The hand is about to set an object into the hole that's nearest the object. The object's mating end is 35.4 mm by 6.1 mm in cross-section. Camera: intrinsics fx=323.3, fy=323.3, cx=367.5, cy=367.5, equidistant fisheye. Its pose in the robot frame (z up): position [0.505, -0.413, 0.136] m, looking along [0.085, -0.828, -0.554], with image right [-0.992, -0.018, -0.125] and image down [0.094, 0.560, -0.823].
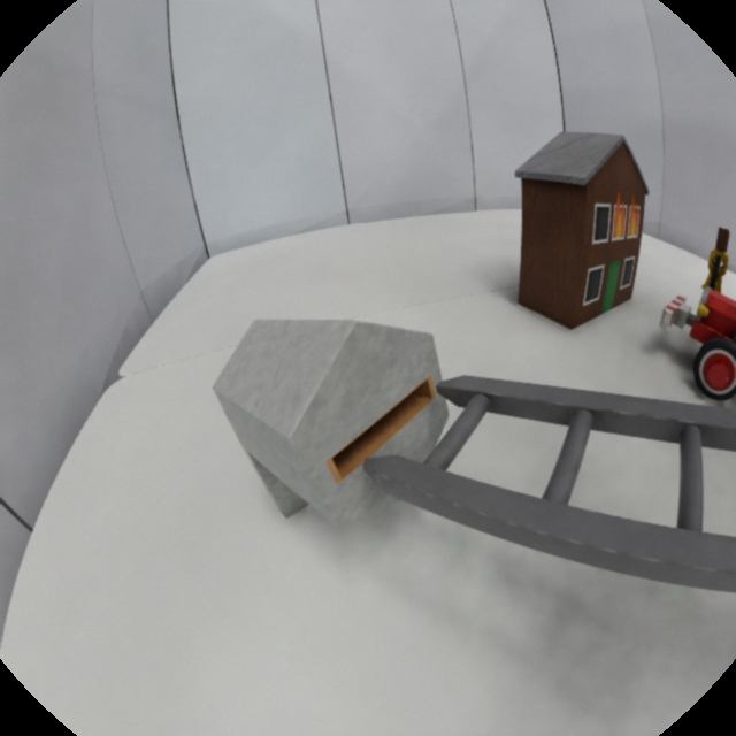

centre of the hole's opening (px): (388, 425)
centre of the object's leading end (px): (406, 422)
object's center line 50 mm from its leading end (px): (631, 470)
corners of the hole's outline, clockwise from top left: (331, 458), (427, 378), (432, 399), (341, 479)
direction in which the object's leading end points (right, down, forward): [-0.71, -0.09, 0.70]
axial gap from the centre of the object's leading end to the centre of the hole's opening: 7 mm
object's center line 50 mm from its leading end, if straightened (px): (629, 484)
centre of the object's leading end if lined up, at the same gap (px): (410, 432)
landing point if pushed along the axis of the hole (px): (384, 415)
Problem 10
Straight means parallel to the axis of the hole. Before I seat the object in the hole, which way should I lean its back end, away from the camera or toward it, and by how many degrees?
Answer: Toward the camera, by 2 degrees.
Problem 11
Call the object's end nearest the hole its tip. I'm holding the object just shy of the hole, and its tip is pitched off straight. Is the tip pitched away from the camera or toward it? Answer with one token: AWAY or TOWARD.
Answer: TOWARD
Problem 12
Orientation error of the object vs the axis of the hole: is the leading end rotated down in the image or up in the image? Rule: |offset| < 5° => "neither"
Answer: neither
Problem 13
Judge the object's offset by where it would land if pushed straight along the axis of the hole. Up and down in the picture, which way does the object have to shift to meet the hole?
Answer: Down
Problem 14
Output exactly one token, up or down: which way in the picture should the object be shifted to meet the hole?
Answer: down
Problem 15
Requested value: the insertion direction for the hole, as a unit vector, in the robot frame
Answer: [0.72, -0.66, -0.22]
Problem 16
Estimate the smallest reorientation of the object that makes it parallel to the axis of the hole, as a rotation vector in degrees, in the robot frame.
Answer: [-1, 0, -3]
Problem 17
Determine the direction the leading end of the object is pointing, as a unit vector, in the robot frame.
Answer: [0.75, -0.62, -0.22]
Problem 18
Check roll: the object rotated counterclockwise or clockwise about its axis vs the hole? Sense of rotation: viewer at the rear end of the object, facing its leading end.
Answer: counterclockwise
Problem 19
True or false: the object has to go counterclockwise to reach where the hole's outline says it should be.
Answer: False.
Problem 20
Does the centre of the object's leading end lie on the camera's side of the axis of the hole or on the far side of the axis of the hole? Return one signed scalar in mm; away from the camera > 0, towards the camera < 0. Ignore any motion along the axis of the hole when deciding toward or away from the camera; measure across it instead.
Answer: -3
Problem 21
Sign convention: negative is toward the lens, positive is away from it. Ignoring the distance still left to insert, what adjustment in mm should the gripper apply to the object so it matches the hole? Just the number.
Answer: 3
